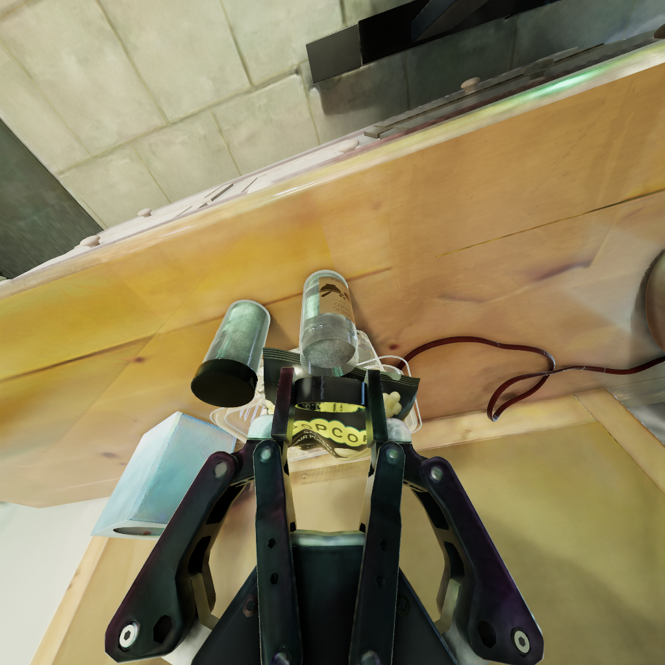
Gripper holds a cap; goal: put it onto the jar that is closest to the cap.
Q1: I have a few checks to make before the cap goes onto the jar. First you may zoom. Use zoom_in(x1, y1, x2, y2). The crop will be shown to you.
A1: zoom_in(250, 300, 390, 440)
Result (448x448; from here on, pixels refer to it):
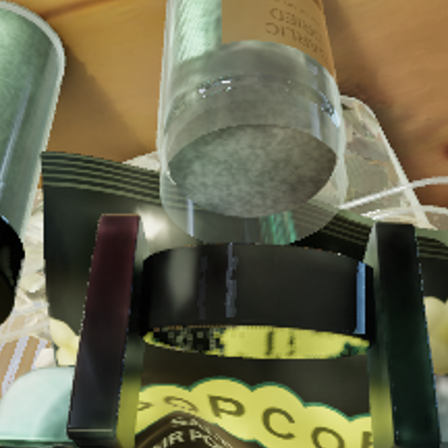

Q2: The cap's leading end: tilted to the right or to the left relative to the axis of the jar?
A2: right

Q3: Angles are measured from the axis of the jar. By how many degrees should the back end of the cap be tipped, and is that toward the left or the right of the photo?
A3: 6°, toward the right.

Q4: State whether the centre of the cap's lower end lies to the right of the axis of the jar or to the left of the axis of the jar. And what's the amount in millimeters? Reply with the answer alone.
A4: 0.2 mm right

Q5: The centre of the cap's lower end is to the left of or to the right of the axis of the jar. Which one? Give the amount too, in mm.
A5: 0.2 mm right

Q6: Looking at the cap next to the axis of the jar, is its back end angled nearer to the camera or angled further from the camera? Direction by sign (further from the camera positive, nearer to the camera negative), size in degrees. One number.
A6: +23

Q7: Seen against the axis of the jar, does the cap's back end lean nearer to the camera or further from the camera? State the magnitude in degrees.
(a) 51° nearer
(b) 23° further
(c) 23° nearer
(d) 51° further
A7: b

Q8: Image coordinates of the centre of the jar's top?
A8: (252, 162)

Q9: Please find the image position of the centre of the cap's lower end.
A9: (259, 272)

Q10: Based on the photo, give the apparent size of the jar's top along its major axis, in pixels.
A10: 169

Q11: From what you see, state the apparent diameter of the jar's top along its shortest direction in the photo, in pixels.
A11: 117

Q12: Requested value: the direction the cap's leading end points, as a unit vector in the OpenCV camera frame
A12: [0.05, -0.90, 0.42]

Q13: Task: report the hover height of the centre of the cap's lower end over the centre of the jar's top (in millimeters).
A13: 28.3

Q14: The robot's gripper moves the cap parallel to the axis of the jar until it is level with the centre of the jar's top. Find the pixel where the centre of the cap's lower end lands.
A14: (253, 164)

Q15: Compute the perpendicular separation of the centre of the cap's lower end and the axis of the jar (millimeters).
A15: 0.5
